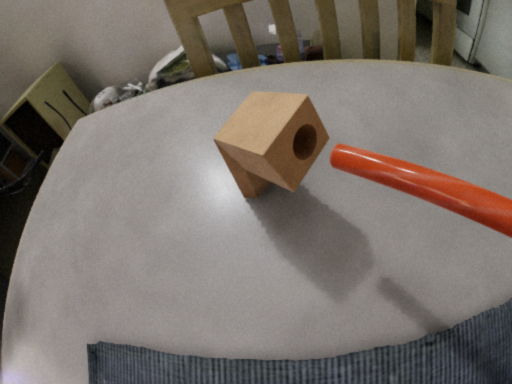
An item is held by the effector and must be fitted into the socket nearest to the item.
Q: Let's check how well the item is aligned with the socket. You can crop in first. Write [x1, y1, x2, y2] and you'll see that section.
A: [260, 60, 420, 220]
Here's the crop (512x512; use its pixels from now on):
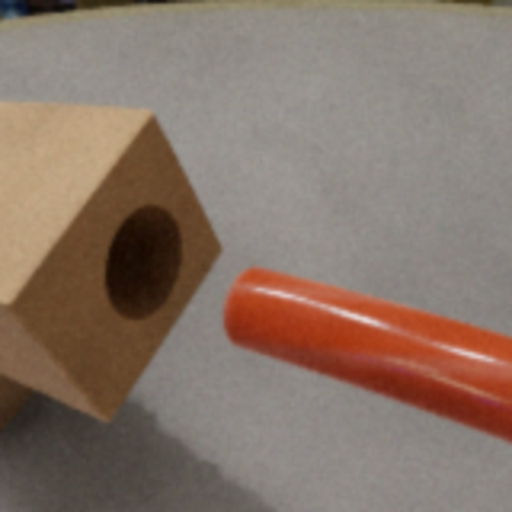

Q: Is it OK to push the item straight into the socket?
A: Yes. It's lined up and straight, so slide it straight in.
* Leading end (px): (245, 306)
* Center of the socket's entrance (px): (145, 263)
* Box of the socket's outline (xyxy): [105, 204, 181, 320]
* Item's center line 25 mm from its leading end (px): (470, 376)
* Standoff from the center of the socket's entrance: 12.9 mm
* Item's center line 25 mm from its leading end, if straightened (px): (470, 382)
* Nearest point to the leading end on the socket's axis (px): (241, 289)
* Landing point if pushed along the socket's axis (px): (151, 278)
